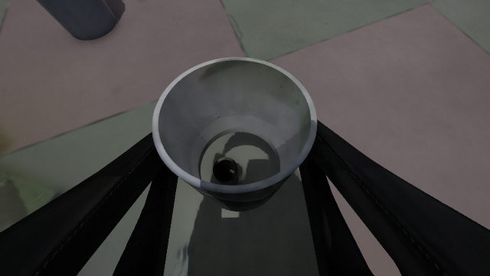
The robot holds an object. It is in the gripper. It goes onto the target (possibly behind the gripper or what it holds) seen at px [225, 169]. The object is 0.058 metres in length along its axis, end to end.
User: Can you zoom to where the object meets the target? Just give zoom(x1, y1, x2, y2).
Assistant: zoom(160, 110, 280, 230)
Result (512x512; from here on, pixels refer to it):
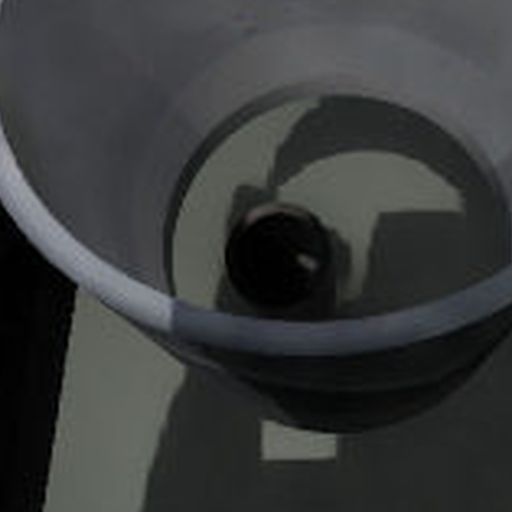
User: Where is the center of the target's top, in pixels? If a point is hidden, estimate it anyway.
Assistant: [277, 252]
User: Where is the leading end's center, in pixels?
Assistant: [339, 239]
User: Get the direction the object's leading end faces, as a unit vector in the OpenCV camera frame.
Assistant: [0.00, 0.47, 0.88]
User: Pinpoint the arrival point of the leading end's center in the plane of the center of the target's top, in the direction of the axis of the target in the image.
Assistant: [341, 256]
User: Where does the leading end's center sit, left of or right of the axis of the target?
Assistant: right
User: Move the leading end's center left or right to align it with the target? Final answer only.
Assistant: left
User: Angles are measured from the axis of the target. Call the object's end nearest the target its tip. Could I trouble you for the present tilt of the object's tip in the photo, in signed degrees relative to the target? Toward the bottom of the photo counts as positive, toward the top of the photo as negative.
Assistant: +6.2°
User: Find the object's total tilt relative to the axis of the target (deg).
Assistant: 6.2°
